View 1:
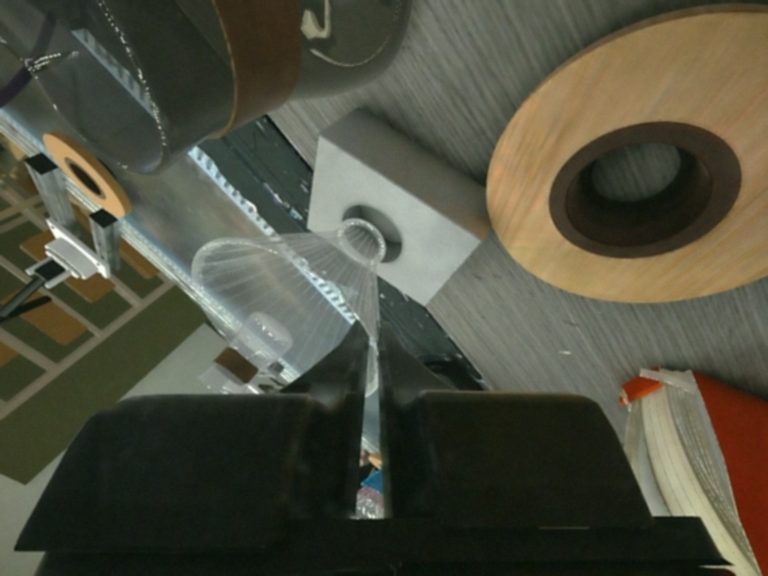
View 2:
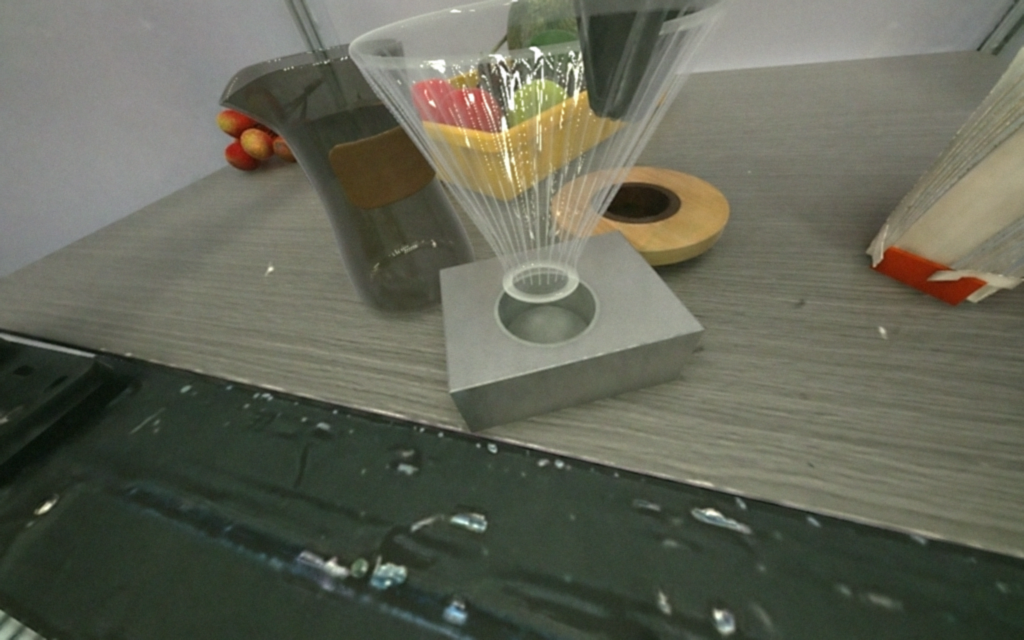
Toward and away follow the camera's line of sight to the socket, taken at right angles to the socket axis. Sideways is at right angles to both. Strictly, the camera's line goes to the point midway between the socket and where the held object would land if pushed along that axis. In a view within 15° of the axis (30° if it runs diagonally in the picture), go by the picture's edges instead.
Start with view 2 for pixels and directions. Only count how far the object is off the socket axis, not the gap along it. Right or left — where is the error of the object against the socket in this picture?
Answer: Left

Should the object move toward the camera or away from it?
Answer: toward

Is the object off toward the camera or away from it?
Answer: away

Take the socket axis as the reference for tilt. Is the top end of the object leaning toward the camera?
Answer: No

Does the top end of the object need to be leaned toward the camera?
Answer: Yes

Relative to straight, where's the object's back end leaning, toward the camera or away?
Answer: It's leaning away from the camera.
